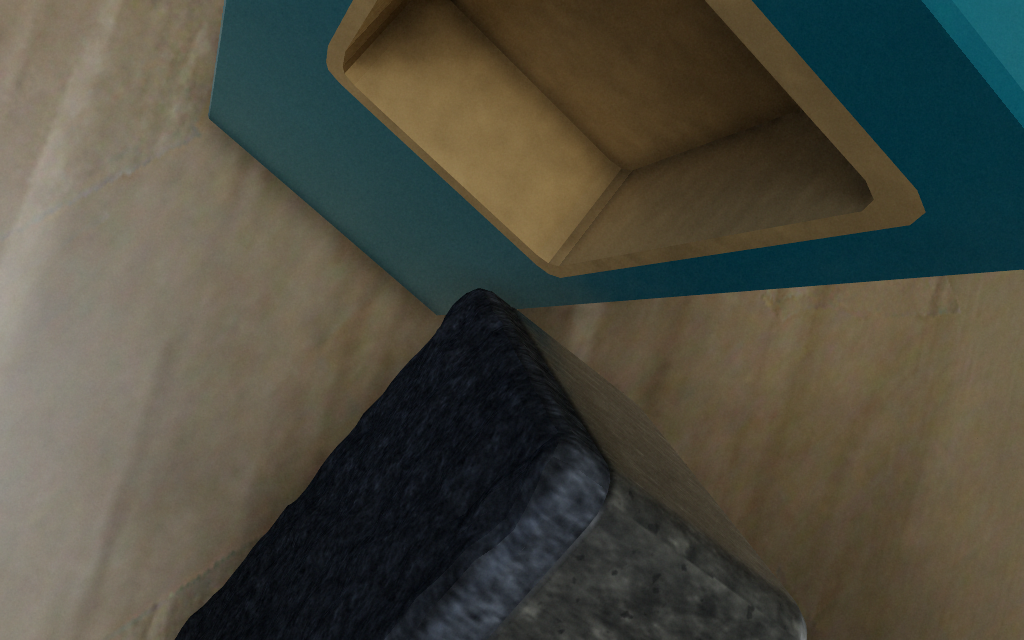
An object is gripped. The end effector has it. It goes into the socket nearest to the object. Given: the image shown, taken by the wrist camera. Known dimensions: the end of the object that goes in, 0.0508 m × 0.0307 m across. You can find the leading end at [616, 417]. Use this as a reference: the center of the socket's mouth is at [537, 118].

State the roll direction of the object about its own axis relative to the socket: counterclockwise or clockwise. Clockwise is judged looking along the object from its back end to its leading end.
Clockwise
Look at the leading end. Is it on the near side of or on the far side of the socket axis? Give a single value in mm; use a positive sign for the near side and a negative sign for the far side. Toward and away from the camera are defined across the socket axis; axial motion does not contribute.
-17
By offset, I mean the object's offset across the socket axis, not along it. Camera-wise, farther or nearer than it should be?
Farther
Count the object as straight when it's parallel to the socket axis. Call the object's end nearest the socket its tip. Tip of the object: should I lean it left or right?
Left.
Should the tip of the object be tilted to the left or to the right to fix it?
The tip should be tilted to the left.
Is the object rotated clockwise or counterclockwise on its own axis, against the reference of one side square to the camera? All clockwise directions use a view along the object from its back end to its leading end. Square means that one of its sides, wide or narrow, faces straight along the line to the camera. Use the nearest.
Clockwise
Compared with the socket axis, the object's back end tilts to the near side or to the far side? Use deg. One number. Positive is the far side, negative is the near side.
+21
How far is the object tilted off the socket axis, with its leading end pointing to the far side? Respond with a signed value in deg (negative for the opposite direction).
-21
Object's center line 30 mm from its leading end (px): [435, 623]
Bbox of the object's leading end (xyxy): [477, 275, 827, 633]
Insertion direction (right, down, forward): [0.59, -0.77, 0.24]
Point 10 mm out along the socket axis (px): [470, 199]
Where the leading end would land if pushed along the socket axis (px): [688, 316]
